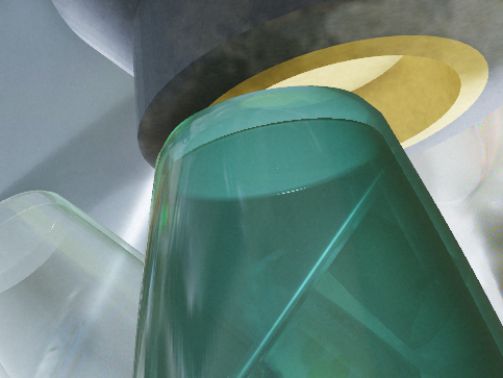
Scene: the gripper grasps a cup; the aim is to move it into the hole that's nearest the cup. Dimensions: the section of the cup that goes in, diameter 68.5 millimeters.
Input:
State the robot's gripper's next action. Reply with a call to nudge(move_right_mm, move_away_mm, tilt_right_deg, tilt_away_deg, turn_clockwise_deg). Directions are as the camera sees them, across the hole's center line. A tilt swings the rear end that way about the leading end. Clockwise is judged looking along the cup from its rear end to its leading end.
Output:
nudge(17.8, 7.7, 0, -1, 0)
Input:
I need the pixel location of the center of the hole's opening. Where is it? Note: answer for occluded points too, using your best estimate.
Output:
(332, 129)
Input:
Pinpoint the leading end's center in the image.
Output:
(268, 138)
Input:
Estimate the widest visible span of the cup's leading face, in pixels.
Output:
215 px
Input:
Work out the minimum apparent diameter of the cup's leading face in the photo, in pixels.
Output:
82 px
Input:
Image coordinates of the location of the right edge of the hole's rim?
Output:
(456, 99)
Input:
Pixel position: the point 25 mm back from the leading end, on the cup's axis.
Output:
(287, 231)
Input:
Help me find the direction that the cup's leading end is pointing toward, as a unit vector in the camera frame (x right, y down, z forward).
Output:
[-0.17, -0.90, 0.41]
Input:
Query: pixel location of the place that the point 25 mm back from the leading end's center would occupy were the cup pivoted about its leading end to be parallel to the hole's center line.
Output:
(287, 230)
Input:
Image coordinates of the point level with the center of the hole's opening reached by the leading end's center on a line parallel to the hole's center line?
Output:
(267, 134)
